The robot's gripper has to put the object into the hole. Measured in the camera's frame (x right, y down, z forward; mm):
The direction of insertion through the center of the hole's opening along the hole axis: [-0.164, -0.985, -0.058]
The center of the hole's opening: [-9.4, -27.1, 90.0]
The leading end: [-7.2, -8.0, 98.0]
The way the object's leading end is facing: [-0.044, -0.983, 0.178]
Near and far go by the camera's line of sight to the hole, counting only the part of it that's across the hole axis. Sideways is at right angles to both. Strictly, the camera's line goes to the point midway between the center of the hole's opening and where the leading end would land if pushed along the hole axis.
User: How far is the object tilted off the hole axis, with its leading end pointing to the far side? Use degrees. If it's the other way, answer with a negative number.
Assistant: 13
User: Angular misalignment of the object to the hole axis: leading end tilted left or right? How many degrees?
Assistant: Right, 8°
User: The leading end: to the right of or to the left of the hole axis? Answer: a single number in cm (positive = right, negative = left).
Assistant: -0.05
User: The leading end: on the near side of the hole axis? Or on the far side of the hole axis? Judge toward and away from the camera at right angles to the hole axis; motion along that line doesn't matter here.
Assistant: Far side
